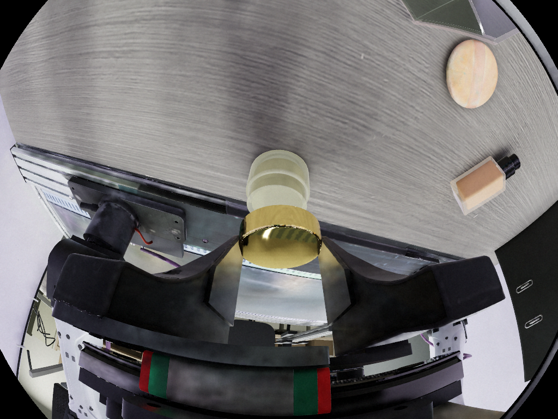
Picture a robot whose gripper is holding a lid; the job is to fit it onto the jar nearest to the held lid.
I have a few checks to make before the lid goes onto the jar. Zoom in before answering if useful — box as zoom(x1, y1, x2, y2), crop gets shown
zoom(190, 150, 340, 300)
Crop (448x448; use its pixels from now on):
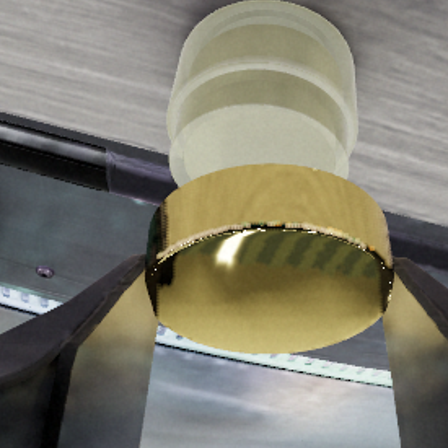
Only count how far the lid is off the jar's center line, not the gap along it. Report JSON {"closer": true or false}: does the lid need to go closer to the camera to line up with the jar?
{"closer": false}
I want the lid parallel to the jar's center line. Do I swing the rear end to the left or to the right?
Left
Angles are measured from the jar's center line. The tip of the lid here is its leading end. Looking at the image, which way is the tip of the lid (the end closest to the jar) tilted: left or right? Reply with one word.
left
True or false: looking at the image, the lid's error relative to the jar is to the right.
True
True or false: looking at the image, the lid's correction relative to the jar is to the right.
False
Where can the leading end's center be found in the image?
(268, 243)
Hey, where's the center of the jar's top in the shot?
(258, 170)
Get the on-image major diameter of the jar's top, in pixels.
181 px
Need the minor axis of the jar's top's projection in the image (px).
120 px
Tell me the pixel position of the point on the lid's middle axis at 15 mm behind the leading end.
(269, 299)
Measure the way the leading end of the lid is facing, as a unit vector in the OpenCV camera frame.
[-0.01, -0.75, 0.66]
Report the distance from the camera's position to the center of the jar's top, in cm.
17.0 cm
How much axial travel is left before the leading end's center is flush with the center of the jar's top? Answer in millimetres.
27.3 mm
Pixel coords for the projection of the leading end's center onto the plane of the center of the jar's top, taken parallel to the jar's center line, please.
(274, 156)
